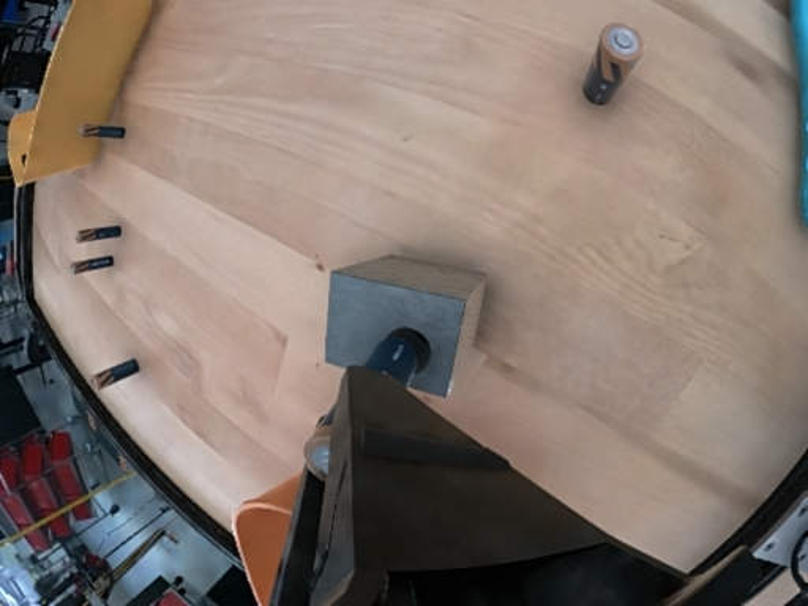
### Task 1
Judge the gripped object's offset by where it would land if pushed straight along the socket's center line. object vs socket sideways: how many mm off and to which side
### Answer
2 mm, left
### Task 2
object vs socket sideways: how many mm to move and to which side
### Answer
2 mm, right
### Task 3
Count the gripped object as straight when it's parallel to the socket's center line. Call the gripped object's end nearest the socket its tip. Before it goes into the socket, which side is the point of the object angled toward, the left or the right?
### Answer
It's angled toward the left.
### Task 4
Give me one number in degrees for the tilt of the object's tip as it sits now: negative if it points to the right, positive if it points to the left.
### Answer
+6.0°
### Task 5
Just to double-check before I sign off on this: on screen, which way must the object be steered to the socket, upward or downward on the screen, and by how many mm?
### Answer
Upward, 1 mm
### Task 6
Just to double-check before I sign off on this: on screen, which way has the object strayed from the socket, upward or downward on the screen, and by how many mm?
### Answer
Downward, 1 mm
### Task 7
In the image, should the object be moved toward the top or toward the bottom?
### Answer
Top
